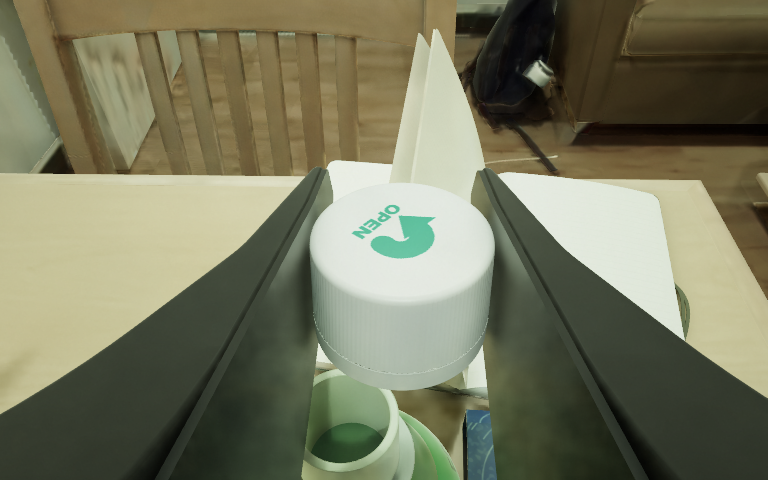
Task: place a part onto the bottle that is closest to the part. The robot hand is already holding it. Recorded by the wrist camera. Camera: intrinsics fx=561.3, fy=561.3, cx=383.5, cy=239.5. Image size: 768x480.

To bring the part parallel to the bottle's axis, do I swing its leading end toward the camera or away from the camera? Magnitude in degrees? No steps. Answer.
5° away

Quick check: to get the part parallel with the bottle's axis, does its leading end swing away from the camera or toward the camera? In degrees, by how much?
5° away

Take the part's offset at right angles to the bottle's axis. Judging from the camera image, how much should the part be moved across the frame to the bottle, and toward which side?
12.9 mm toward the left

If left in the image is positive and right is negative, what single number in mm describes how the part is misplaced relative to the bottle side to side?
-12.9 mm
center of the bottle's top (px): (343, 416)
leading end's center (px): (400, 319)
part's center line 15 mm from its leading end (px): (401, 258)
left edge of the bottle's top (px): (286, 421)
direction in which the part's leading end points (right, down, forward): [0.01, 0.76, 0.65]
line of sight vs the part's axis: 41°
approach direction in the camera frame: [0.02, 0.70, 0.71]
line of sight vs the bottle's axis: 28°
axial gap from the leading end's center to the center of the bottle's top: 34.2 mm
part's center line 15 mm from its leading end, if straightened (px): (400, 264)
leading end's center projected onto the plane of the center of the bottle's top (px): (400, 409)
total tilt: 5°
